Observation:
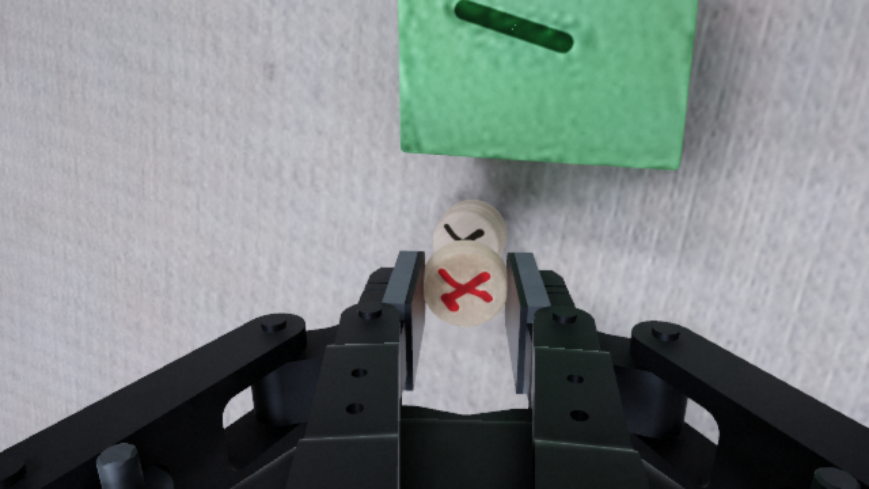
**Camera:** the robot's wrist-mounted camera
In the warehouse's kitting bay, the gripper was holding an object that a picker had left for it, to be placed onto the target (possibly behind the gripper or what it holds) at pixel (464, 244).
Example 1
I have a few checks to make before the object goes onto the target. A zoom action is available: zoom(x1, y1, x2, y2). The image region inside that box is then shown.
zoom(400, 170, 570, 340)
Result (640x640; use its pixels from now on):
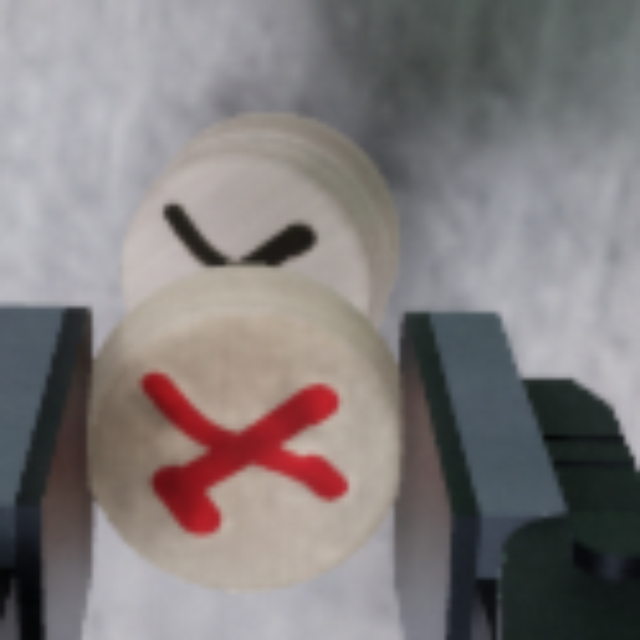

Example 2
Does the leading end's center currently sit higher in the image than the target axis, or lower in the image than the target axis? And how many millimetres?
2.8 mm lower

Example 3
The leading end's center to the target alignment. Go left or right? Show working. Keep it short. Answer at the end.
Leading end at (244, 400), target at (240, 283)
Gap along the axis ≈ 26.5 mm
Pushed straight on, it lands at (323, 320)
Its miss has a component of 83.3 px right
Scale that way ≈ 10.96 px/mm
Offset = 83.3 / 10.96 = 7.6 mm
=> Left

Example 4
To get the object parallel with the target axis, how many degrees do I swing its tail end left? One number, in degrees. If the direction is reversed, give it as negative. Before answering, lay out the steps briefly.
Leading end at (244, 400)
10 mm back along its center line: (244, 458)
If it were straight, that would be at (209, 437)
The difference has a component of 33.8 px right
At about 13.29 px/mm, that's 33.8 / 13.29 = 2.5 mm
Its tail end leans asin(2.5 / 10) = 14° that way, so its leading end points left
=> 14

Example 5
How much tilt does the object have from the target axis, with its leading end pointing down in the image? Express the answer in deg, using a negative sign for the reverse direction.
-9
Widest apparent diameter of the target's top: 262 px
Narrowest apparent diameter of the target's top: 243 px
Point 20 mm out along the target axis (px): (175, 337)
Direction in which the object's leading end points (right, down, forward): [0.06, -0.37, 0.93]
